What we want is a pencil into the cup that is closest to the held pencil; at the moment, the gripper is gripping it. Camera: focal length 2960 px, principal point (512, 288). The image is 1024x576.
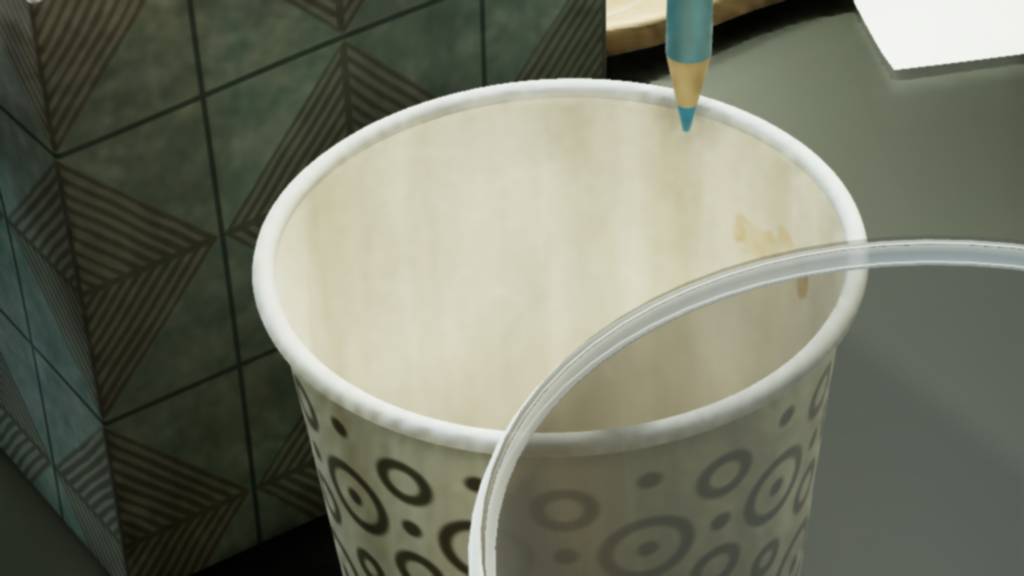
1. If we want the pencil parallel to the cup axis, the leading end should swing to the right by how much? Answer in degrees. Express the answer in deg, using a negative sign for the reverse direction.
1

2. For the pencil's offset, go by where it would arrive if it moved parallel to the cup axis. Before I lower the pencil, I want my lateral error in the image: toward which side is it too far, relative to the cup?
The right.

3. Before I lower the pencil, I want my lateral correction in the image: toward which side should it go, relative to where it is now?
The left.

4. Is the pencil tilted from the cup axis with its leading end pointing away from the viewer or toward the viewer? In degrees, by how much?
0°

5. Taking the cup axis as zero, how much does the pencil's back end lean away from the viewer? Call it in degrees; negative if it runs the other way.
0

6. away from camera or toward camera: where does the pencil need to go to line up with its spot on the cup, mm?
toward camera, 27.5 mm

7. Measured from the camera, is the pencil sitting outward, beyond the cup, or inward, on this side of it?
Outward
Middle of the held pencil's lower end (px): (686, 131)
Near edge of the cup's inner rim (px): (557, 431)
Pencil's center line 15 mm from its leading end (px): (688, 47)
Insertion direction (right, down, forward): [0.04, 0.79, 0.61]
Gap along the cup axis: 0.08 cm
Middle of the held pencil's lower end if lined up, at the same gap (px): (559, 240)
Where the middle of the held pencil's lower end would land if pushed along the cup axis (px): (686, 135)
